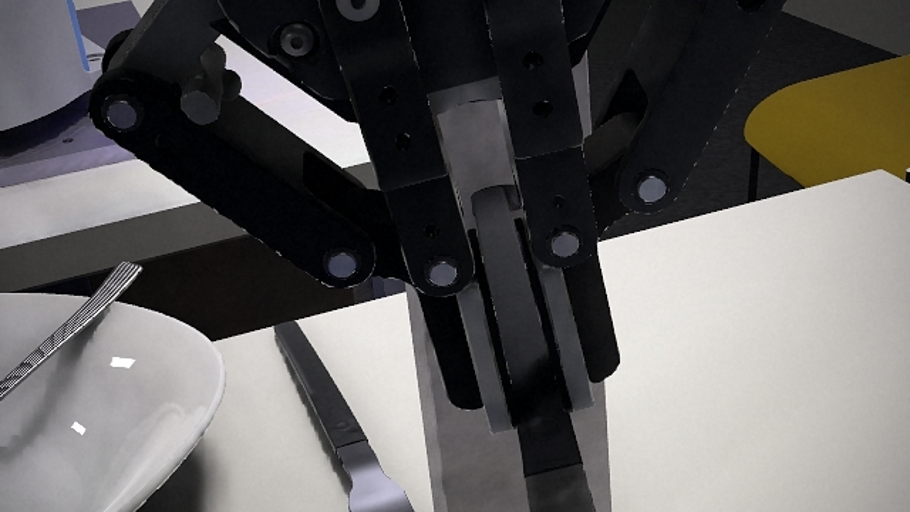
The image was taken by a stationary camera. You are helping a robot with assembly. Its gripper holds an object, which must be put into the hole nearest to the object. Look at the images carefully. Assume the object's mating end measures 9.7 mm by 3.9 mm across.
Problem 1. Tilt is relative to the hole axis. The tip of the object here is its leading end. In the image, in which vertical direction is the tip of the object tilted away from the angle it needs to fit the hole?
Up

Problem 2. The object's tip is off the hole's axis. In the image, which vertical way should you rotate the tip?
Down

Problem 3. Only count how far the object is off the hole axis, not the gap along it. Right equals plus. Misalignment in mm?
-3.2 mm

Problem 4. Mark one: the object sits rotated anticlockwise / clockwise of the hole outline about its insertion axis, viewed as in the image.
anticlockwise

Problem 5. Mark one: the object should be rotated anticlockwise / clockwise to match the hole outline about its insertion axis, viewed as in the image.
clockwise

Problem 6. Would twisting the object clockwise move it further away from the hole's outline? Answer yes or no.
No

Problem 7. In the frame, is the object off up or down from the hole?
up

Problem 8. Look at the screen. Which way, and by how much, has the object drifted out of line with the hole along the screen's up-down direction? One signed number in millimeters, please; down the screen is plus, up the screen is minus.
-3.2 mm

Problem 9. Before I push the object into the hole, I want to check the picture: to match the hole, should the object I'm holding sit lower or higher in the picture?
lower

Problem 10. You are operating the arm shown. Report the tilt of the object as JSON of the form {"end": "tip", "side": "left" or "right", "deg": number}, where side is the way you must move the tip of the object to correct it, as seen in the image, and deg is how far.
{"end": "tip", "side": "left", "deg": 7}

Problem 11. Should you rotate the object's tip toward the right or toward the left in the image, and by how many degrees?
Toward the left, 7°

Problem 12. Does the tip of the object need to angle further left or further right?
Further left
